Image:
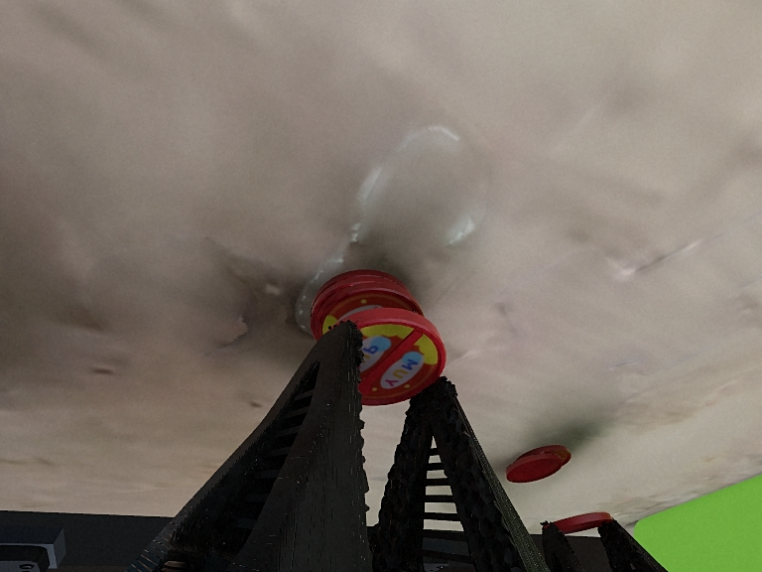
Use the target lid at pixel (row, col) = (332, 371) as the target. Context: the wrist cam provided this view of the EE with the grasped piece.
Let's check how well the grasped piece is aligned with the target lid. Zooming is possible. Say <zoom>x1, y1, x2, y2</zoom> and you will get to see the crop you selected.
<zoom>250, 220, 480, 450</zoom>
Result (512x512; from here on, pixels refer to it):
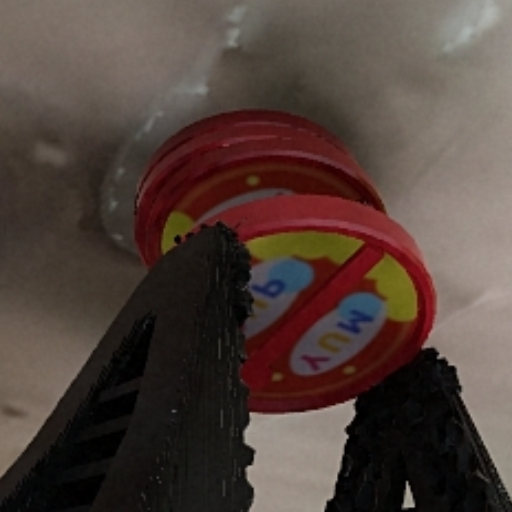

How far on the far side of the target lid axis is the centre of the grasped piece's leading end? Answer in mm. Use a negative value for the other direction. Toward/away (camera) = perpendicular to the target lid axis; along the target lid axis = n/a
-4

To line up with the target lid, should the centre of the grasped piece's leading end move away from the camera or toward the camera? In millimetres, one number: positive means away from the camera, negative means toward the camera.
4

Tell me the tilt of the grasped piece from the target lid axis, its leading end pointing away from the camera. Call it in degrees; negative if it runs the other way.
1

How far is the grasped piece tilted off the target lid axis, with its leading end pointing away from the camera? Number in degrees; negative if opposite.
1

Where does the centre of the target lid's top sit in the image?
(269, 250)

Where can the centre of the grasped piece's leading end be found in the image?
(290, 302)

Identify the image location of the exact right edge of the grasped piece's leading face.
(427, 285)

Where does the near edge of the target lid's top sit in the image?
(258, 152)

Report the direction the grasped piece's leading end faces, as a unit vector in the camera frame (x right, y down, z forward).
[-0.10, -0.58, 0.81]

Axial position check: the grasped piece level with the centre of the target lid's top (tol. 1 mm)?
no

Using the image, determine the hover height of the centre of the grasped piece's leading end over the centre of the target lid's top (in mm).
17 mm

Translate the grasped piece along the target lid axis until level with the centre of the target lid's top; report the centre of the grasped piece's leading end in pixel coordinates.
(282, 235)

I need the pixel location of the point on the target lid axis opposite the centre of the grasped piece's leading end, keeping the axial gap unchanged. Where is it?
(276, 318)
